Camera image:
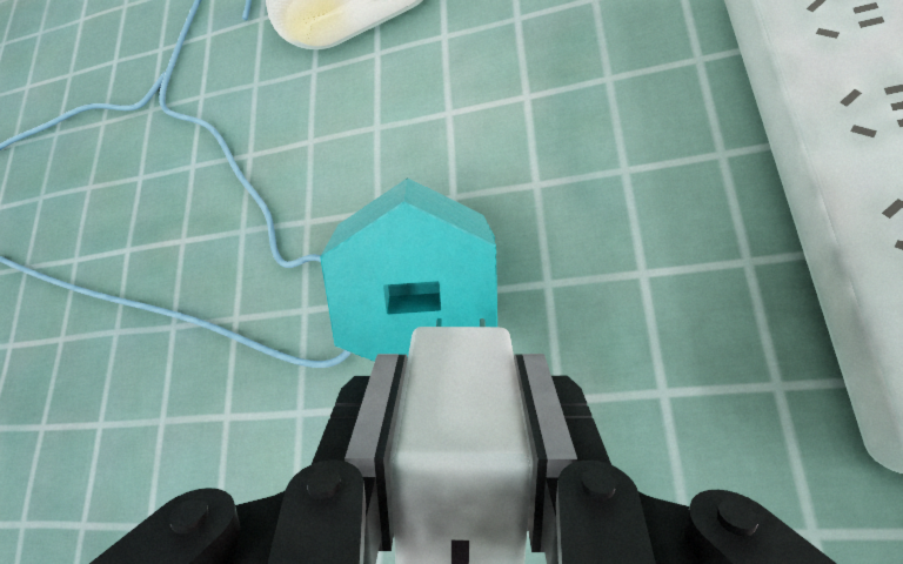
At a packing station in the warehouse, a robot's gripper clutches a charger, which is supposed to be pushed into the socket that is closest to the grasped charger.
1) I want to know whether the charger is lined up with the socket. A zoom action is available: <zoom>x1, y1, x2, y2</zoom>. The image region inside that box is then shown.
<zoom>360, 230, 580, 450</zoom>
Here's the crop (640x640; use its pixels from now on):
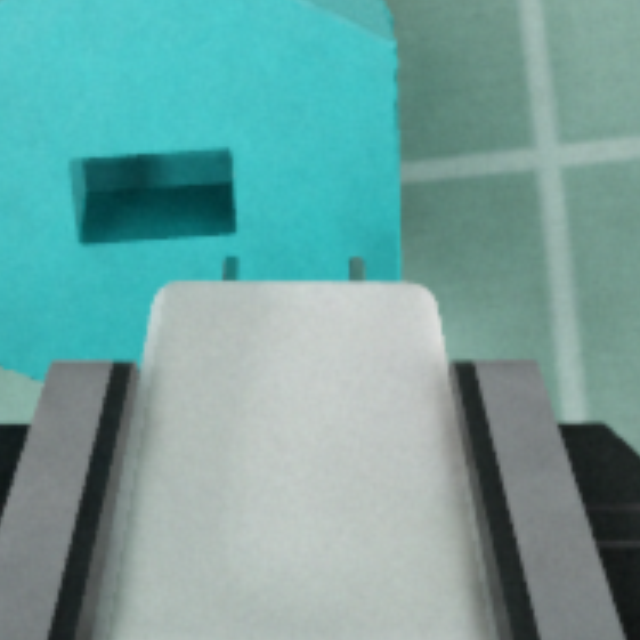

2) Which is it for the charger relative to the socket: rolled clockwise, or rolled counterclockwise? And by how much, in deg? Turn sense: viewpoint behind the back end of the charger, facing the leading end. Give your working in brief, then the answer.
Across its leading end, its midline runs from [224, 281] to [362, 282]
Matched to the socket, that would run from [224, 284] to [362, 279]
So it's rolled about 3° clockwise
=> 3° clockwise

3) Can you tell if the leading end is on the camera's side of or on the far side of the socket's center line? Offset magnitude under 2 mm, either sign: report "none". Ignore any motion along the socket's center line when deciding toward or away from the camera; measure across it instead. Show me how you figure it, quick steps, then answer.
Leading end at [293, 282], socket at [154, 197]
Gap along the axis ≈ 23.9 mm
Pushed straight in, it lands at [279, 187]
Its miss has a component of 3.8 px towards the camera
Scale that way ≈ 7.75 px/mm
Offset = 3.8 / 7.75 = 0.5 mm
=> none

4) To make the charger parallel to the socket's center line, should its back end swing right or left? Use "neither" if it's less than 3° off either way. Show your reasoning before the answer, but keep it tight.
Leading end at [293, 282]
50 mm back along its center line: [293, 616]
If it were straight, that would be at [342, 612]
The difference has a component of 48.6 px left
At about 14.04 px/mm, that's 48.6 / 14.04 = 3.5 mm
Its back end leans asin(3.5 / 50) = 4° that way, so its leading end points right
=> Right

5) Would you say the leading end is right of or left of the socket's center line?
Right

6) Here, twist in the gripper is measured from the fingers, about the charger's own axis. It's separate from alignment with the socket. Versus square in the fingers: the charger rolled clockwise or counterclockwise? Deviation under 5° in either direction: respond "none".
none
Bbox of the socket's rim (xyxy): [68, 148, 237, 245]
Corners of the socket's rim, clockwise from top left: [68, 159], [231, 148], [237, 234], [78, 245]
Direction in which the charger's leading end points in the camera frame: [0.02, -0.39, 0.92]
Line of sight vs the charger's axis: 28°
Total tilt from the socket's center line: 4°
